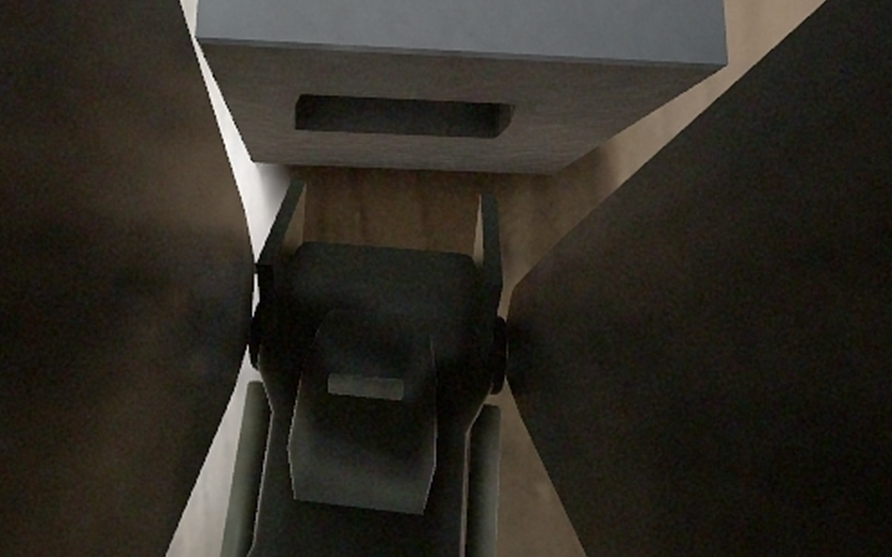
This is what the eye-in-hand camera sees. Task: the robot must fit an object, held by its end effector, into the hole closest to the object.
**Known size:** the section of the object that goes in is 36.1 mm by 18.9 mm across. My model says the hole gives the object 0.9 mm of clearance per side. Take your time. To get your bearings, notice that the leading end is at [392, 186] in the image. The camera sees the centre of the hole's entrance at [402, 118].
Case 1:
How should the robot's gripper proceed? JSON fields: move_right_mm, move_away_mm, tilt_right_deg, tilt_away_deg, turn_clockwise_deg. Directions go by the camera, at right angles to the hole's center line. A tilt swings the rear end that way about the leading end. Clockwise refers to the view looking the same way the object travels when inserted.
{"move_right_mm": 1.4, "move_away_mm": 11.5, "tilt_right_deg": 4, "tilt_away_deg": 9, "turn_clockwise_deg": 9}
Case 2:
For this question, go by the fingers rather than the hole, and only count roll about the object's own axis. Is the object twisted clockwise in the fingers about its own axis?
No
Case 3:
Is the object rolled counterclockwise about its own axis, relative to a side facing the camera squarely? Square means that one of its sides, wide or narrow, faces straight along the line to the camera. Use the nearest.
Yes
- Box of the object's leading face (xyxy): [290, 177, 496, 194]
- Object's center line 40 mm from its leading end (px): [363, 470]
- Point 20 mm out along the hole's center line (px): [400, 234]
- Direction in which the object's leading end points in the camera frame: [0.10, -0.94, 0.33]
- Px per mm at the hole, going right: 5.8
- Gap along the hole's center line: 14.1 mm
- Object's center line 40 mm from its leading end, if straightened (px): [386, 466]
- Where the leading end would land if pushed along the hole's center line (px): [393, 96]
